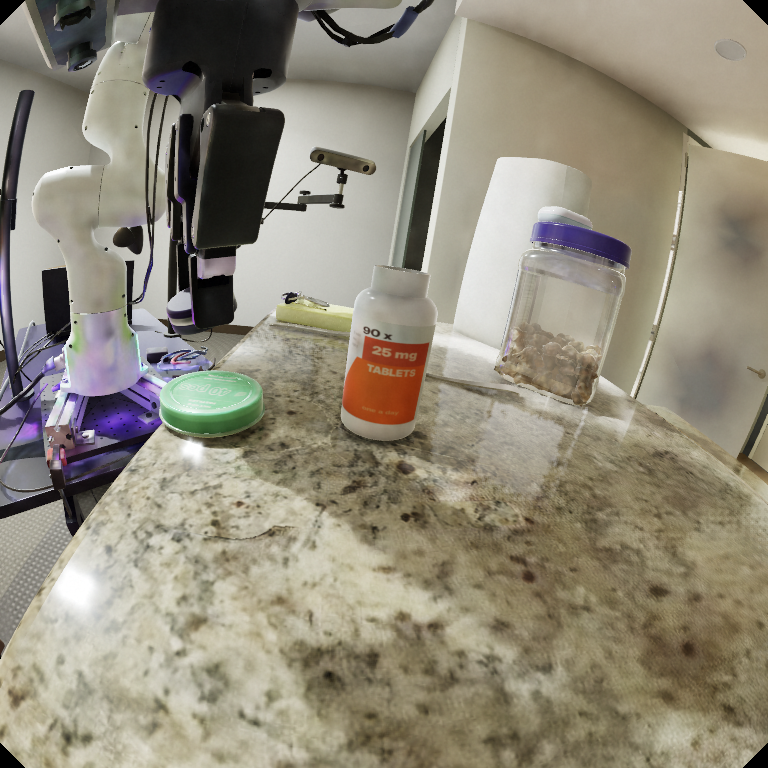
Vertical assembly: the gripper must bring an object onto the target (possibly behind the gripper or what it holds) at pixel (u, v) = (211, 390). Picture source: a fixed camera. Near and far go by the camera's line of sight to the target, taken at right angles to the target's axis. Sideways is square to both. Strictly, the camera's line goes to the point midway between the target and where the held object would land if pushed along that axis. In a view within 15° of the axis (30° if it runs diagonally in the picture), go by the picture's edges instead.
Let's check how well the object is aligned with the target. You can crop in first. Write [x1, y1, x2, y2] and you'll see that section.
[70, 260, 320, 510]
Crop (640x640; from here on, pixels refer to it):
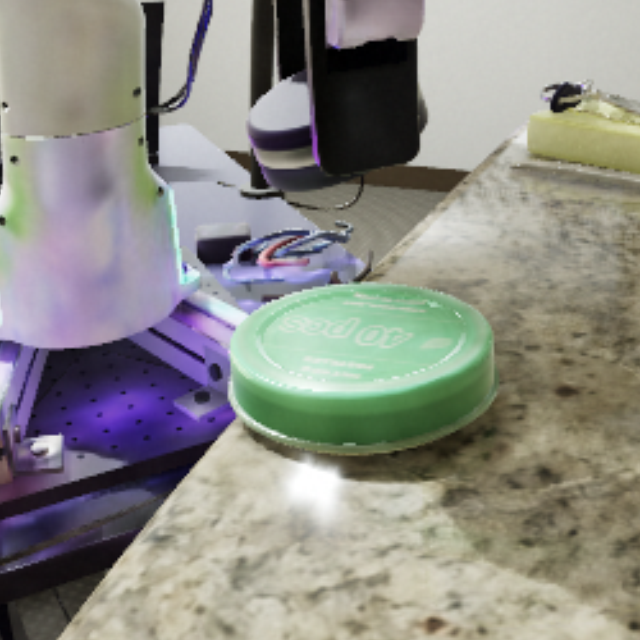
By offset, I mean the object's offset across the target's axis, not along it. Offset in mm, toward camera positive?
11.1 mm
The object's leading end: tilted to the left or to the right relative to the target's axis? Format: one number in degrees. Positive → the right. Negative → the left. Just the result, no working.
19.7
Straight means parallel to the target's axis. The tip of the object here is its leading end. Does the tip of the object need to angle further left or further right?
Further left
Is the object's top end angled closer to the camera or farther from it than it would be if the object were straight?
It's angled closer to the camera.
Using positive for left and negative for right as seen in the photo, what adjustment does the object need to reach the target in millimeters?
-2.9 mm
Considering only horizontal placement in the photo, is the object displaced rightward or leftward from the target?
It's displaced leftward.
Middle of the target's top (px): (361, 334)
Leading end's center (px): (346, 143)
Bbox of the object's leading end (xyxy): [265, 100, 429, 193]
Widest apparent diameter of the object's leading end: 176 px
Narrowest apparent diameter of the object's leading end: 68 px
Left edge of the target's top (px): (228, 340)
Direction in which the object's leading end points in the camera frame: [0.08, 0.76, 0.64]
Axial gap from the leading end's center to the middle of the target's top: 51.6 mm
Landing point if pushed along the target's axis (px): (350, 353)
